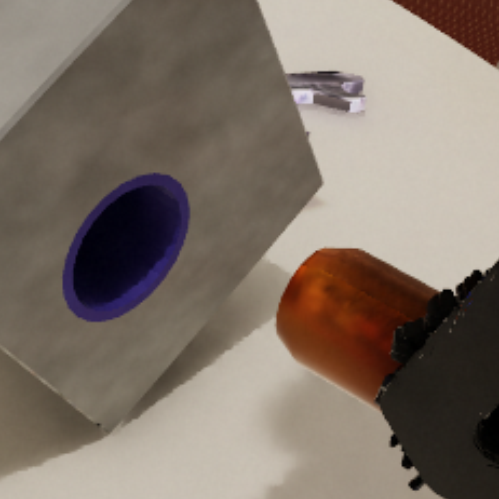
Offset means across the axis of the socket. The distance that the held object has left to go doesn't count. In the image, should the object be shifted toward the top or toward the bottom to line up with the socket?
Toward the bottom

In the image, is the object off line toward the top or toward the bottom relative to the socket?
Toward the top

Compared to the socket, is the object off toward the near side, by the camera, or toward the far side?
Toward the near side, 6.5 mm.

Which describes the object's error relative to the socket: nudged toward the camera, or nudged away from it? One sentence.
It's nudged toward the camera.

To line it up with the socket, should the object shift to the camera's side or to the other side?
the other side

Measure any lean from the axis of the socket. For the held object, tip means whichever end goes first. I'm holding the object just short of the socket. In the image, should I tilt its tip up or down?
Up
